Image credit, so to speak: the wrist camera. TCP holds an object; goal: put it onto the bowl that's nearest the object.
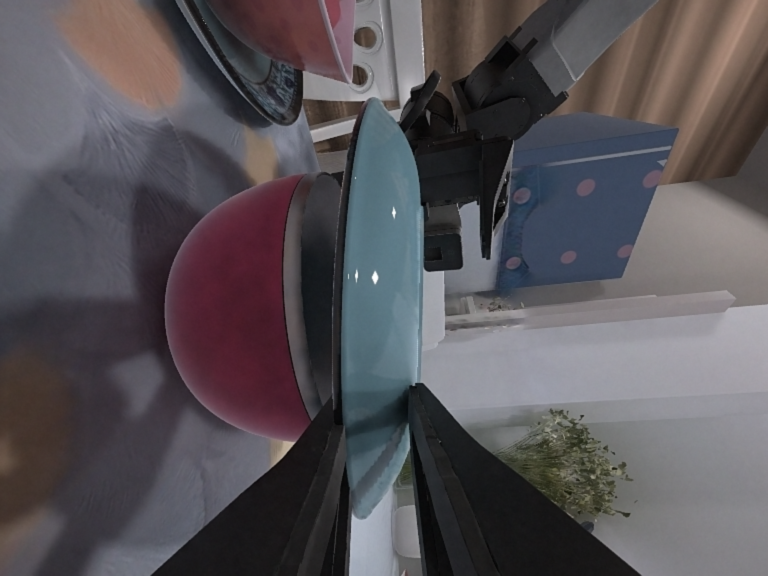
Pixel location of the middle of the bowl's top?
(349, 302)
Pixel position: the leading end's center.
(379, 301)
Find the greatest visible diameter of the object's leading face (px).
421 px
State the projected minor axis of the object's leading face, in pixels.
62 px
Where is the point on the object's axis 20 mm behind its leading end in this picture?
(418, 302)
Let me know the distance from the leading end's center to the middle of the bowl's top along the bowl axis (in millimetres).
14 mm
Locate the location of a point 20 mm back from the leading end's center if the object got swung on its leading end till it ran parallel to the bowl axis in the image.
(417, 297)
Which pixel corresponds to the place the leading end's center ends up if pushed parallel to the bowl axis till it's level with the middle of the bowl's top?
(354, 304)
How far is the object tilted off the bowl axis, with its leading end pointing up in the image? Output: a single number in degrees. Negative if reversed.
7.0
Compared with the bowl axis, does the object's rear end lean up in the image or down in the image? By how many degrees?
Down, 7.0°
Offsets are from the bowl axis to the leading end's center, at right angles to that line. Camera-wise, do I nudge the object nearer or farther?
nearer
